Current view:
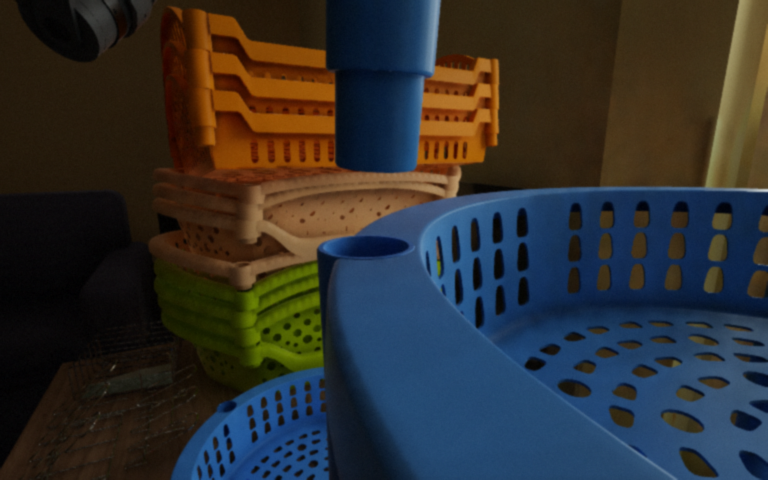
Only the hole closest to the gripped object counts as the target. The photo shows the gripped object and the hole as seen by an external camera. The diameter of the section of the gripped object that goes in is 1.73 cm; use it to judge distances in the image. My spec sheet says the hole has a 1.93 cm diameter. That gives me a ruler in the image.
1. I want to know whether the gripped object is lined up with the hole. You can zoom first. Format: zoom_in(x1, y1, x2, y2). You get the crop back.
zoom_in(240, 0, 660, 420)
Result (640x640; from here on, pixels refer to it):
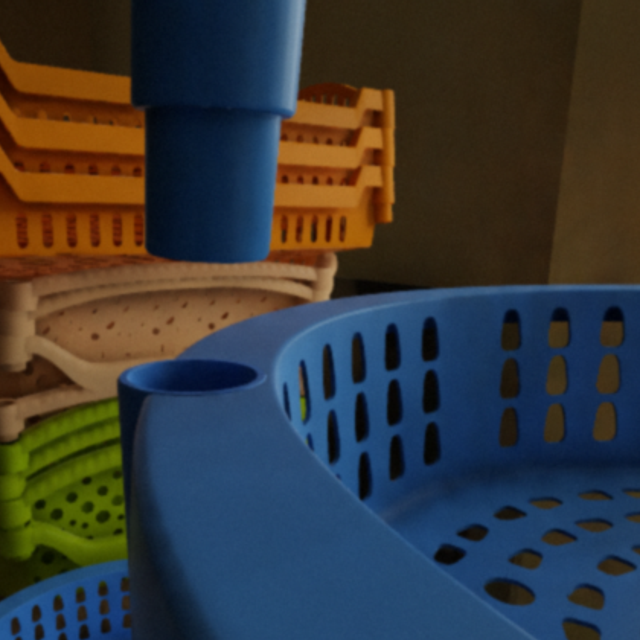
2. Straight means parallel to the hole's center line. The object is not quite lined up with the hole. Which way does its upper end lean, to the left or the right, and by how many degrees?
To the right, 3°
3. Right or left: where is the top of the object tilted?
right
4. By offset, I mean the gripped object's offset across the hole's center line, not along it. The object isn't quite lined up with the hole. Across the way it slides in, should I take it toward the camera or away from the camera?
away
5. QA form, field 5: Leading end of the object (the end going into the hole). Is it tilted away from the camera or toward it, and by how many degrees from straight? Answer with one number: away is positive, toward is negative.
5°
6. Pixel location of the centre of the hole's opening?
[192, 374]
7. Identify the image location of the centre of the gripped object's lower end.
[206, 253]
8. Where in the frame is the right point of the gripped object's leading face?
[268, 256]
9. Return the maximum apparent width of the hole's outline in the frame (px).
128 px
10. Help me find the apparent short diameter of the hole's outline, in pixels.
31 px
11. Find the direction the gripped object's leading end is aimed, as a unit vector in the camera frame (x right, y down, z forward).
[-0.05, 0.95, 0.31]
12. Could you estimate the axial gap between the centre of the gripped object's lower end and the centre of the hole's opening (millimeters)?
18 mm
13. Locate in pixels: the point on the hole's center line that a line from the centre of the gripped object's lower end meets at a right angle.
[190, 252]
